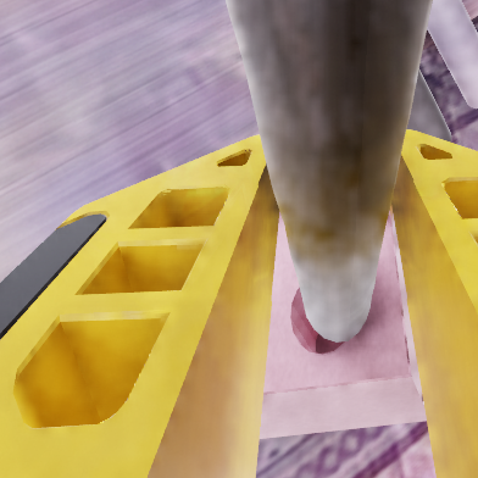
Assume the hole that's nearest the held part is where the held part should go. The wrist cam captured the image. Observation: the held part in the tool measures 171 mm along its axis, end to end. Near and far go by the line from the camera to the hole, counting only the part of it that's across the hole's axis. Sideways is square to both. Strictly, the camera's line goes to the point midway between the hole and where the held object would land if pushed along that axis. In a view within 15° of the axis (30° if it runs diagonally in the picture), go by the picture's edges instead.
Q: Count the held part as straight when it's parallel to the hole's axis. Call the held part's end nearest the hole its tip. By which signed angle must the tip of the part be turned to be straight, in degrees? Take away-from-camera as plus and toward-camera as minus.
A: -19°

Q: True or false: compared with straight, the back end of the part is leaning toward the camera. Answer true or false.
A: true

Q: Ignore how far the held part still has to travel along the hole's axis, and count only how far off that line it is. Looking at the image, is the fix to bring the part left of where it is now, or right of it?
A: The fix is to bring it left.

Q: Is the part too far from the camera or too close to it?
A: Too close to the camera, by 3.4 mm.

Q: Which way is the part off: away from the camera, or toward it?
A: toward

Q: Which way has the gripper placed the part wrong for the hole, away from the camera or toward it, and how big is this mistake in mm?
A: Toward the camera, 3.4 mm.

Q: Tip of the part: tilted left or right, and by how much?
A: Left by 5°

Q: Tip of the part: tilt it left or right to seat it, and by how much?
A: Right by 5°

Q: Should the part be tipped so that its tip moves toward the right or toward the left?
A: Its tip should move toward the right.
